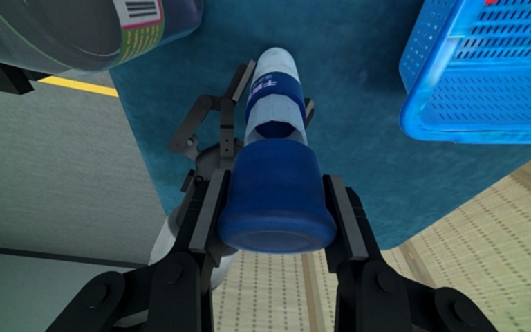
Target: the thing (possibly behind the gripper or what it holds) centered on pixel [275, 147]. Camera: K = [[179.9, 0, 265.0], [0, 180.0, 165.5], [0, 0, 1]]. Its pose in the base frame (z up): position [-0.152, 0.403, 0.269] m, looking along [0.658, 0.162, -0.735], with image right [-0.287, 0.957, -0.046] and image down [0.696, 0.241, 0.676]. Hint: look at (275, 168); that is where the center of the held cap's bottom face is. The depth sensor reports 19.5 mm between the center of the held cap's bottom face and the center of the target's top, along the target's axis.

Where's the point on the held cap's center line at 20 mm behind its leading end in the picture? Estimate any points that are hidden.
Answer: (275, 202)

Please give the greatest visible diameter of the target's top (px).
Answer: 64

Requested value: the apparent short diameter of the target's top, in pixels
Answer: 52

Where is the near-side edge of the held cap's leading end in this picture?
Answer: (276, 138)

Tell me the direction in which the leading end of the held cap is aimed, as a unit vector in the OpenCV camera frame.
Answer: [0.04, -0.79, 0.61]

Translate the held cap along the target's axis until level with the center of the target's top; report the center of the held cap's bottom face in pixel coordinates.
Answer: (275, 147)

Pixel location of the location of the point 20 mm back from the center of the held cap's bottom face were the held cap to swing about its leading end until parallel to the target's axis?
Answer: (275, 198)

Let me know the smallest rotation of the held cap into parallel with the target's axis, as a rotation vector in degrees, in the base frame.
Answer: [3, -9, 0]

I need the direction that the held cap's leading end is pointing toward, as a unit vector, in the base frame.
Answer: [-0.16, -0.05, -0.99]

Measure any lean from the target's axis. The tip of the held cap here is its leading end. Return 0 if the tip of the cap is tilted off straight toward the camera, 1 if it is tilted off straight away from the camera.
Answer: 0

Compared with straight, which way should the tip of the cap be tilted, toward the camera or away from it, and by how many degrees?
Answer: Away from the camera, 10°

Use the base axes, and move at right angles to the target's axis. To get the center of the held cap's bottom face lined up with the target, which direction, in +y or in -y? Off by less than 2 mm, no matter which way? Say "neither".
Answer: neither

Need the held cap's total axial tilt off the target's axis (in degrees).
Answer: 10
